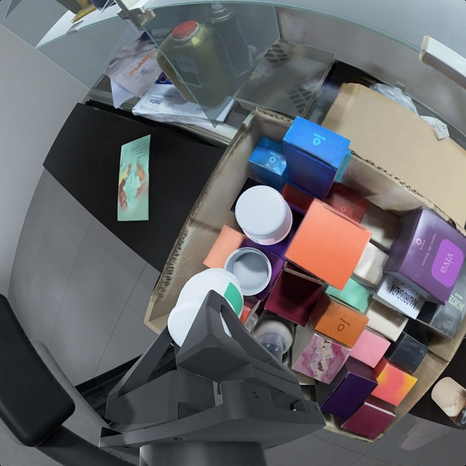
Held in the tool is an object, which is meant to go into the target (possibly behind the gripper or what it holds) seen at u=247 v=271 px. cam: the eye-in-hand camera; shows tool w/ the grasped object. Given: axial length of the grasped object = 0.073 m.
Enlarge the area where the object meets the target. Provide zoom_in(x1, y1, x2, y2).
zoom_in(170, 200, 290, 320)
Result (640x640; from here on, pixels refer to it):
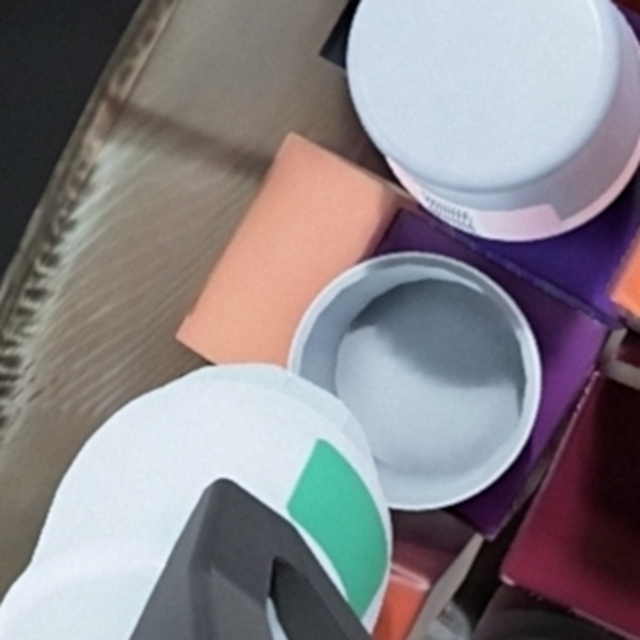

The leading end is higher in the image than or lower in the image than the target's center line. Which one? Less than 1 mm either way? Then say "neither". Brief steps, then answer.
Leading end at [252, 478], target at [410, 381]
Gap along the axis ≈ 36.7 mm
Pushed straight in, it lands at [310, 458]
Its miss has a component of 78.4 px down in the image
Scale that way ≈ 4.75 px/mm
Offset = 78.4 / 4.75 = 16.5 mm
Final answer: Lower

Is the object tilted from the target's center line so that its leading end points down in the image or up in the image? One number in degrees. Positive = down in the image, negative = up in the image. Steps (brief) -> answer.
Leading end at [252, 478]
10 mm back along its center line: [241, 502]
If it were straight, that would be at [233, 485]
The difference has a component of 17.0 px down in the image
At about 5.62 px/mm, that's 17.0 / 5.62 = 3.0 mm
Its back end leans asin(3.0 / 10) = 17° that way, so its leading end points up in the image
Final answer: -17

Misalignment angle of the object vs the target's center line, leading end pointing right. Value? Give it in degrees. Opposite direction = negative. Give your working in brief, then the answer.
Leading end at [252, 478]
10 mm back along its center line: [241, 502]
If it were straight, that would be at [233, 485]
The difference has a component of 7.0 px right
At about 5.39 px/mm, that's 7.0 / 5.39 = 1.3 mm
Its back end leans asin(1.3 / 10) = 7° that way, so its leading end points left
Final answer: -7
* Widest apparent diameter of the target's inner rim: 231 px
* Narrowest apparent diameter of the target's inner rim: 225 px
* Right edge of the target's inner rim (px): [527, 381]
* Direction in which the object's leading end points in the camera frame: [0.13, -0.18, 0.97]
